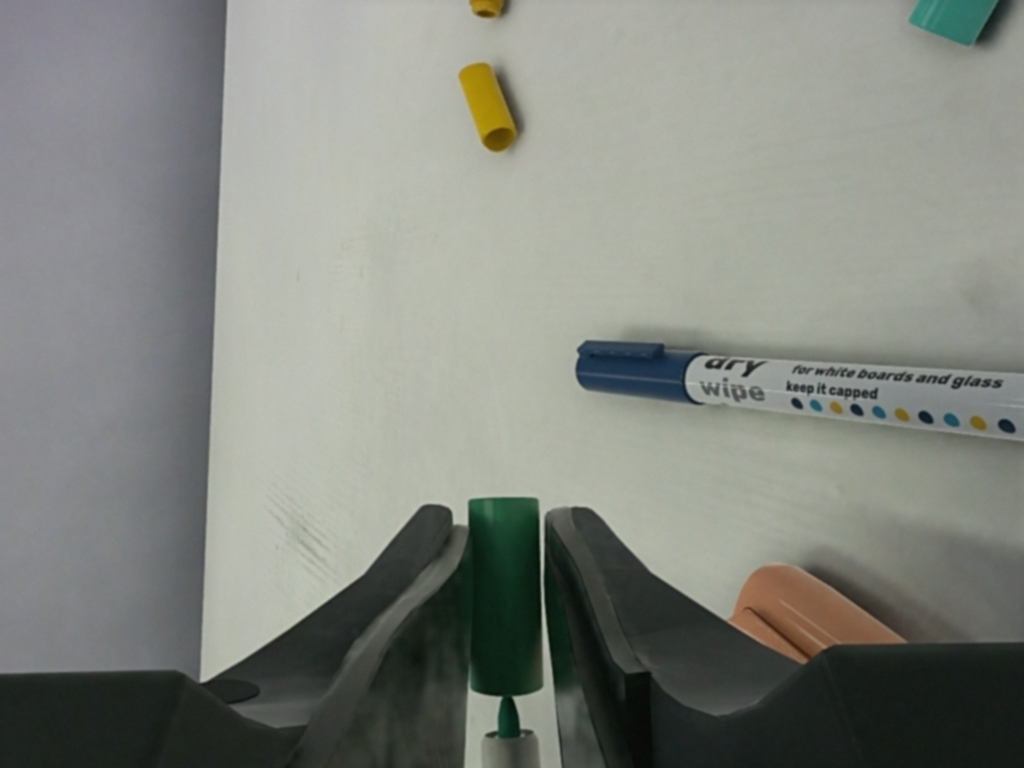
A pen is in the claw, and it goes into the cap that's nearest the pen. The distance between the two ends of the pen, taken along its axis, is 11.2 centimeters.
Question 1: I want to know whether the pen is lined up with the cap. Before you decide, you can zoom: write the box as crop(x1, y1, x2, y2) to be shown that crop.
crop(440, 648, 560, 768)
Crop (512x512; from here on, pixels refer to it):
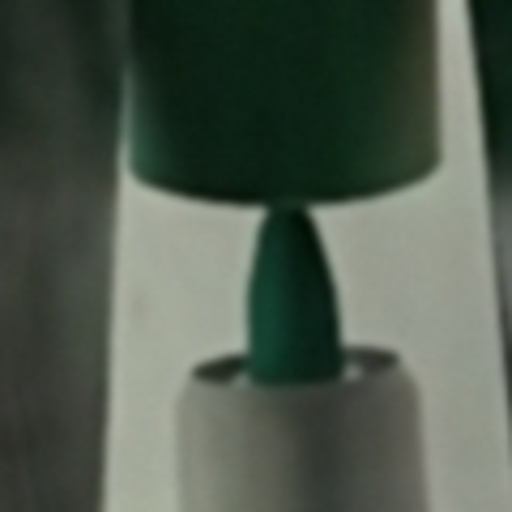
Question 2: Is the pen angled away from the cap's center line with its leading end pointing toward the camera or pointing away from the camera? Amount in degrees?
away, 2 degrees
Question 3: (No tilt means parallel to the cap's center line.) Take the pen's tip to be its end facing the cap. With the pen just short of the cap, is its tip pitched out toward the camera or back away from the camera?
Back away from the camera
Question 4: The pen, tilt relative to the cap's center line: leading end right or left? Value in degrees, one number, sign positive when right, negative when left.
-3
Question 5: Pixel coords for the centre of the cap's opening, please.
(285, 178)
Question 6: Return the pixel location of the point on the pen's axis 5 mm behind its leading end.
(294, 335)
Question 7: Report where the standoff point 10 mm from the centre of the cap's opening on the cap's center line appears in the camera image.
(290, 457)
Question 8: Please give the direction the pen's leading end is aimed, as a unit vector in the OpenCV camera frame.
[-0.06, -0.98, 0.20]
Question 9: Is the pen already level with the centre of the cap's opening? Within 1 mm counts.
yes
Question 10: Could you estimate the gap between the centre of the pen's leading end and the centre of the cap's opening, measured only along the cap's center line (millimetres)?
1 mm
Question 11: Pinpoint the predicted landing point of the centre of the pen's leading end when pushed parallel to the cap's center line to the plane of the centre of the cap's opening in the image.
(285, 178)
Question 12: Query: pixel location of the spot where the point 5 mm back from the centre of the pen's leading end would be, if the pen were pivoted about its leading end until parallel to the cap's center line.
(288, 334)
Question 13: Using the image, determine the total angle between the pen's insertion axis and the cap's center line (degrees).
3 degrees
